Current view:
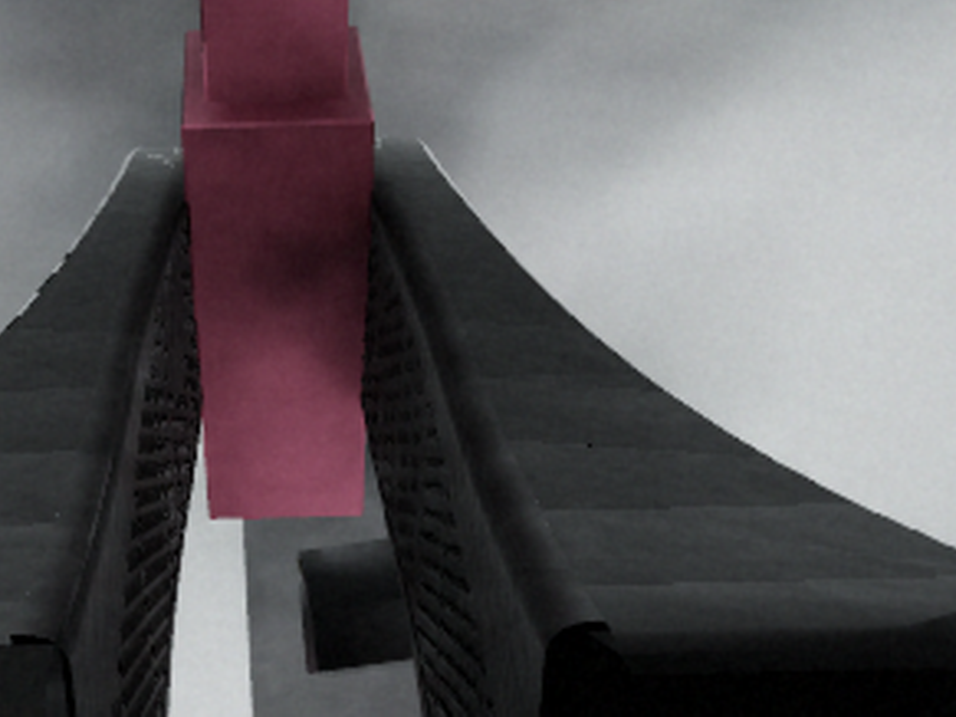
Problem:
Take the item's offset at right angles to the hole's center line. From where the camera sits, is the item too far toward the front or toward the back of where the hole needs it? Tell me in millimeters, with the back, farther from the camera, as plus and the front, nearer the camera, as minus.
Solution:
+1 mm
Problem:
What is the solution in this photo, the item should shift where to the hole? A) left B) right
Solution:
B
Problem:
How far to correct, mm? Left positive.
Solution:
-6 mm
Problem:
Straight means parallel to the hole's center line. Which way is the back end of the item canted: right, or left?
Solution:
It's canted right.
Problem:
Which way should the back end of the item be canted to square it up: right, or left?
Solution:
It should be canted left.
